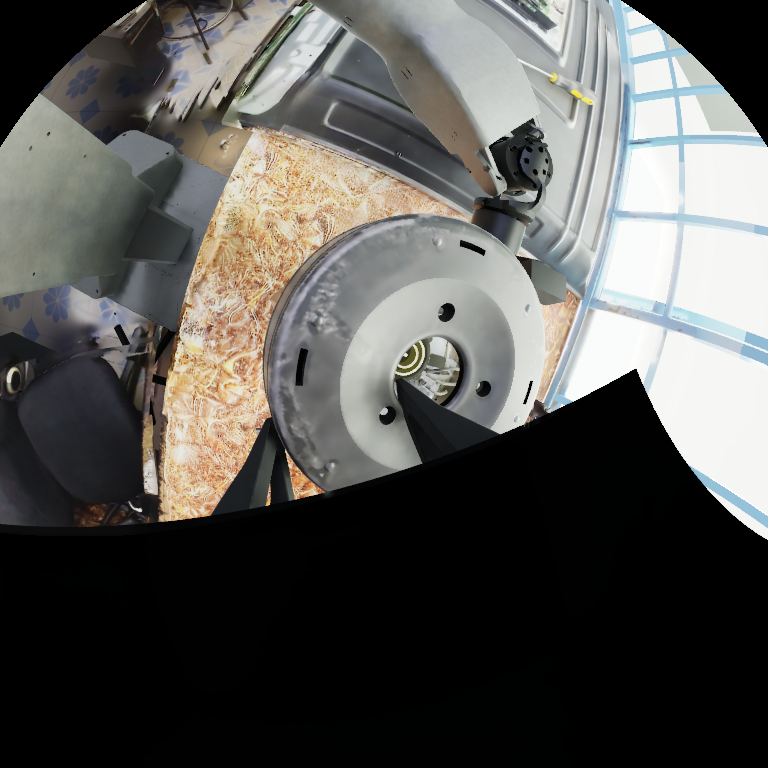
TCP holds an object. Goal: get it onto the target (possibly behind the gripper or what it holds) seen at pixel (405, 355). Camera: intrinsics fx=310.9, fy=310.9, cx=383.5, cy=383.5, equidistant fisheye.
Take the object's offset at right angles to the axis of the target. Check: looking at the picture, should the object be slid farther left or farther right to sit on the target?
Farther right
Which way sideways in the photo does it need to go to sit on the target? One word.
right
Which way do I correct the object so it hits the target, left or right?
right
